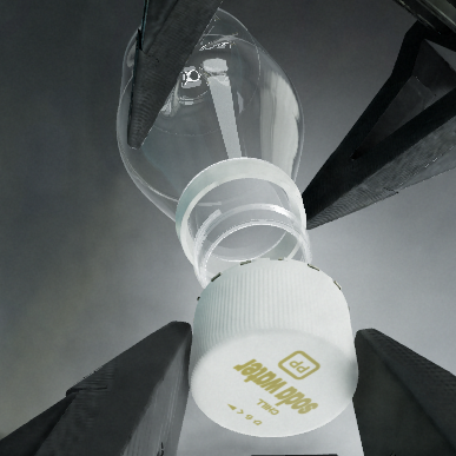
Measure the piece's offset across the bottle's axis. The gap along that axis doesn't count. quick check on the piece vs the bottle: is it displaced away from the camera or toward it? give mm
away from the camera, 2.4 mm
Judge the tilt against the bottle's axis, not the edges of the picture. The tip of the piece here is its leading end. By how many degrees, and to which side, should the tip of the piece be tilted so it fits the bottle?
11° to the left
